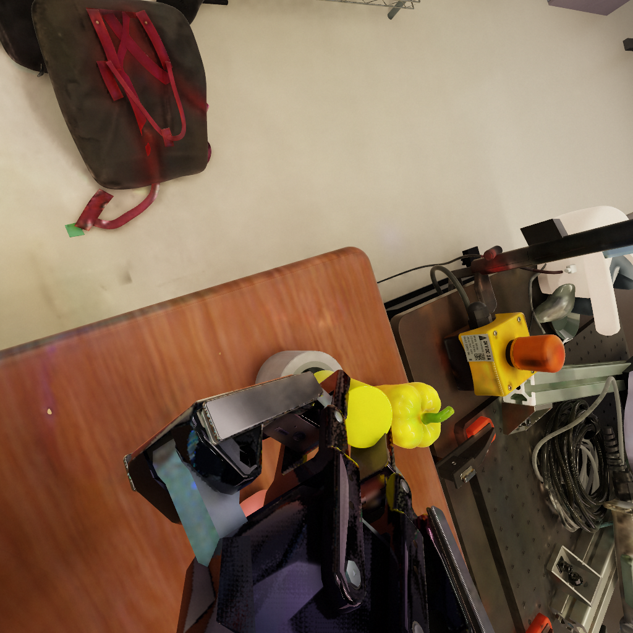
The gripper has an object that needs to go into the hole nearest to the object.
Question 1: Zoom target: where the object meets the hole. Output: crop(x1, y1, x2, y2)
crop(290, 290, 490, 490)
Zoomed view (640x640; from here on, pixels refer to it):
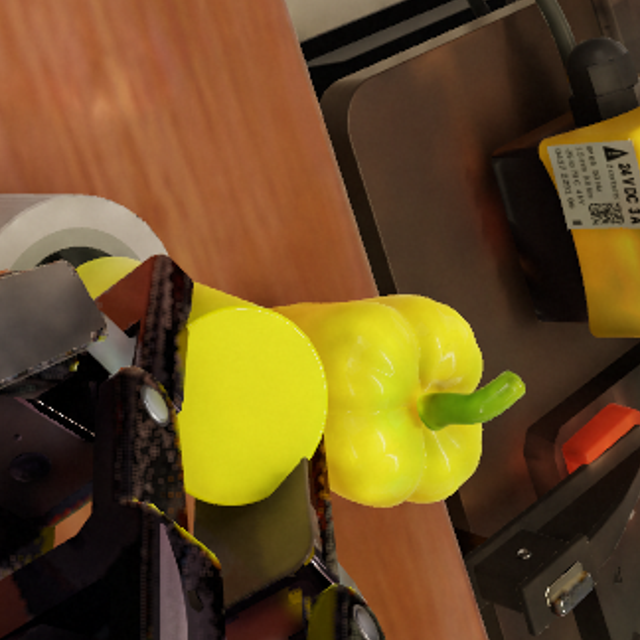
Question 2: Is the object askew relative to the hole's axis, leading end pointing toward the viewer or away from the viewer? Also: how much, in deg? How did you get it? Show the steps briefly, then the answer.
Leading end at (111, 331)
50 mm back along its center line: (217, 391)
If it were straight, that would be at (276, 365)
The difference has a component of 49.4 px toward the viewer
At about 5.08 px/mm, that's 49.4 / 5.08 = 9.7 mm
Its back end leans asin(9.7 / 50) = 11° that way, so its leading end points away from the viewer
Answer: 11° away
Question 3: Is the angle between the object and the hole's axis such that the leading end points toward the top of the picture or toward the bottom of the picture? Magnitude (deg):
6° up
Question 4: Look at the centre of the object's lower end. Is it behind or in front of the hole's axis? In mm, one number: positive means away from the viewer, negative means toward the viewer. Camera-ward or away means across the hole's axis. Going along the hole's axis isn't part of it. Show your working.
Leading end at (111, 331), hole at (78, 323)
Gap along the axis ≈ 7.6 mm
Pushed straight in, it lands at (92, 327)
Its miss has a component of 13.8 px away from the viewer
Scale that way ≈ 4.29 px/mm
Offset = 13.8 / 4.29 = 3.2 mm
Answer: 3.2
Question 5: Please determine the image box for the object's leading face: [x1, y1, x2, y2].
[38, 256, 181, 407]
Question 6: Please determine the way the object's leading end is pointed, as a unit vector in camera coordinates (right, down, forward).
[-0.30, 0.02, 0.95]
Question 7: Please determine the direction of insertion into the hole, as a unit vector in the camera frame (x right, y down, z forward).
[-0.50, 0.08, 0.86]
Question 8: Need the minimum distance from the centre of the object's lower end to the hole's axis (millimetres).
3.2
